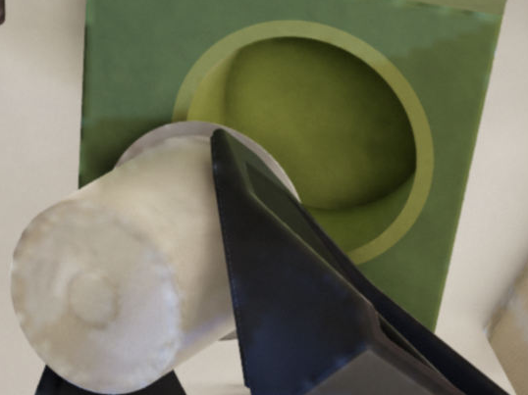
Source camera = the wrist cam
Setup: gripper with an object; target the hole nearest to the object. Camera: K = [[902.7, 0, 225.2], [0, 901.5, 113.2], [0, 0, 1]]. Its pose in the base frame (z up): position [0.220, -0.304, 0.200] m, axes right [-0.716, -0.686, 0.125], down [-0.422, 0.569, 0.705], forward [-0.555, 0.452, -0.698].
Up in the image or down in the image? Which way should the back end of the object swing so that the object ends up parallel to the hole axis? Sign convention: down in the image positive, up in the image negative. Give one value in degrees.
9
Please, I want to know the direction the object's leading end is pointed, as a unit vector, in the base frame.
[-0.73, 0.04, -0.68]
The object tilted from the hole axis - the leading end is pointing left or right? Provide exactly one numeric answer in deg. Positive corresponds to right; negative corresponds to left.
6
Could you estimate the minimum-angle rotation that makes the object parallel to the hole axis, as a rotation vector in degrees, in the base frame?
[-2, -10, 1]
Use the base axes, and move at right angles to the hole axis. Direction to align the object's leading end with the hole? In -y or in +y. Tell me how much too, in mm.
-y, 26.9 mm
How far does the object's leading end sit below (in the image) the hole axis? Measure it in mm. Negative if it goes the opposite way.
18.8
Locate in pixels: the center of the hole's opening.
(296, 151)
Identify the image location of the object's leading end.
(201, 231)
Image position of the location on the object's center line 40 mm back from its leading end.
(105, 290)
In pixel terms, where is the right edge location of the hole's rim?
(416, 166)
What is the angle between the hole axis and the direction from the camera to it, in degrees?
26 deg
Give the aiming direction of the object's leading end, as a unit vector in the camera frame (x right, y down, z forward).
[0.41, -0.15, 0.90]
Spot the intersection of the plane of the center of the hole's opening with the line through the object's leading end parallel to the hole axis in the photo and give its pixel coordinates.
(213, 216)
